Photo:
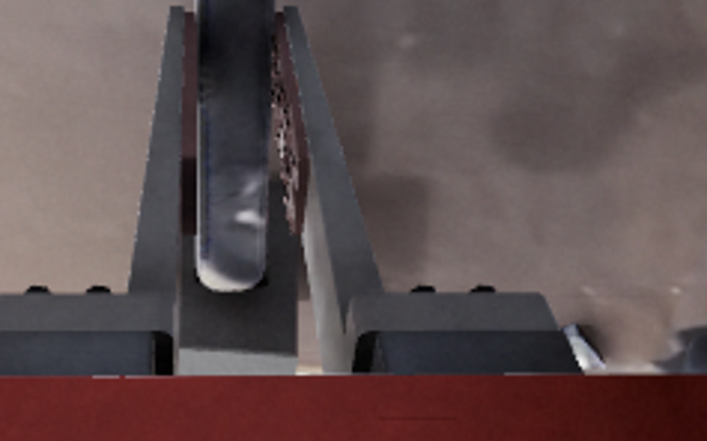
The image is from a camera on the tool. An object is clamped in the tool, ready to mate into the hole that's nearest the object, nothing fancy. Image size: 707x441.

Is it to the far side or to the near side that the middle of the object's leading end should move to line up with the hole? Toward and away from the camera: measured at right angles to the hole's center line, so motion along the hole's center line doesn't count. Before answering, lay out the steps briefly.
Leading end at (229, 282), hole at (231, 270)
Gap along the axis ≈ 2.6 mm
Pushed straight in, it lands at (229, 290)
Its miss has a component of 20.0 px to the near side
Scale that way ≈ 2.36 px/mm
Offset = 20.0 / 2.36 = 8.5 mm
So: far side
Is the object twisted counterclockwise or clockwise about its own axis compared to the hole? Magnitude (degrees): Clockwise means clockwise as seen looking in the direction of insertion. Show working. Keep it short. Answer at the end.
Across its leading end, its midline runs from (207, 283) to (252, 282)
Matched to the hole, that would run from (207, 281) to (252, 284)
So it's rolled about 8° counterclockwise
So: counterclockwise, 8°
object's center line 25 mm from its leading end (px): (231, 204)
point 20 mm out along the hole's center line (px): (231, 210)
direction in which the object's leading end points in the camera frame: [0.00, 0.91, 0.41]
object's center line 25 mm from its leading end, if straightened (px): (229, 204)
